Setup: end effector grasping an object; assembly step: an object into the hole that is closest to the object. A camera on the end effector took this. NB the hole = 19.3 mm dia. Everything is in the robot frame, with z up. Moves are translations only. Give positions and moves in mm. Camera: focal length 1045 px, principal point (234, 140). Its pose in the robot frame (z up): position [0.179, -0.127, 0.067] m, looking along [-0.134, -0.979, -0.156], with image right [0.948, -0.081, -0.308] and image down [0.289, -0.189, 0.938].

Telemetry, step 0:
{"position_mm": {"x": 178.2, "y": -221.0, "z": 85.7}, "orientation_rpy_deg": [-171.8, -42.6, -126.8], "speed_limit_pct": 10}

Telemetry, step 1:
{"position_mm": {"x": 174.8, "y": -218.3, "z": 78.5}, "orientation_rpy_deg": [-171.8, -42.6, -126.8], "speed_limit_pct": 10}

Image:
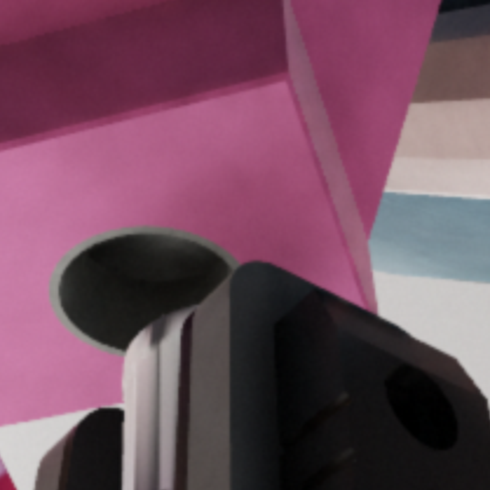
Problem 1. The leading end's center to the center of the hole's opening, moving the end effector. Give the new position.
{"x": 164.7, "y": -231.3, "z": 74.3}

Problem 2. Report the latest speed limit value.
10%

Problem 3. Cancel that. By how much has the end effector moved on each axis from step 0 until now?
{"x": -3.4, "y": 2.7, "z": -7.2}
